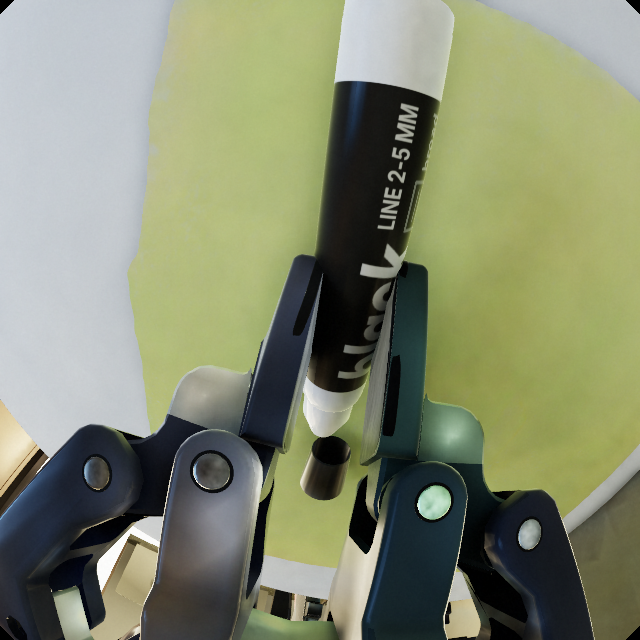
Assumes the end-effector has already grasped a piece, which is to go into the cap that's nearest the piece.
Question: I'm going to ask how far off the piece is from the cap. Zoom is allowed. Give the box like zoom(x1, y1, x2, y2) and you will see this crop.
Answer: zoom(170, 210, 450, 490)
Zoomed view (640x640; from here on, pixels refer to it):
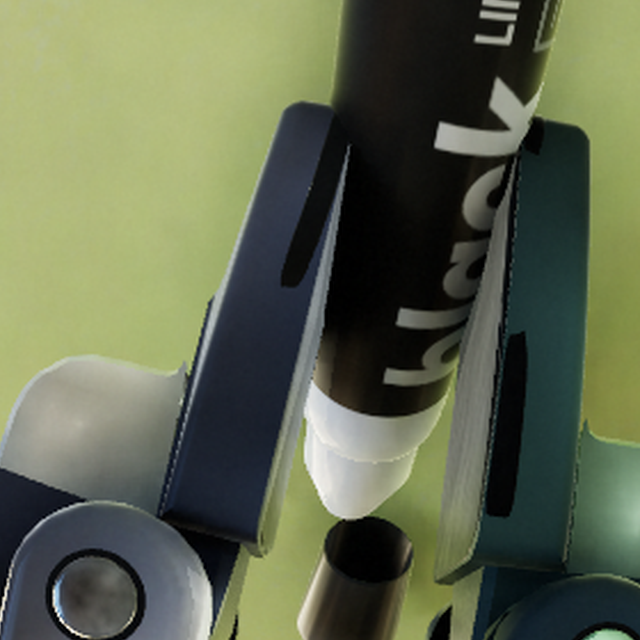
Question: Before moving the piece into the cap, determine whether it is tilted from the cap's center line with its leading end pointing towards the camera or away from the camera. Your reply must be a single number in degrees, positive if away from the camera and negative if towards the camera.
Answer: 10
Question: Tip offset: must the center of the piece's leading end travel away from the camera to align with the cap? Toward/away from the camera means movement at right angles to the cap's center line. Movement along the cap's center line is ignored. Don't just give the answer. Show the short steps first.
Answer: Leading end at (349, 496), cap at (369, 548)
Gap along the axis ≈ 17.8 mm
Pushed straight in, it lands at (331, 569)
Its miss has a component of 29.1 px towards the camera
Scale that way ≈ 4.62 px/mm
Offset = 29.1 / 4.62 = 6.3 mm
So: yes
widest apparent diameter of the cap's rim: 88 px
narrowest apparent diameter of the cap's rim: 65 px
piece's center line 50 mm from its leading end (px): (413, 200)
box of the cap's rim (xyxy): [325, 516, 412, 583]
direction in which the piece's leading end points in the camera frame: [-0.12, 0.80, 0.59]
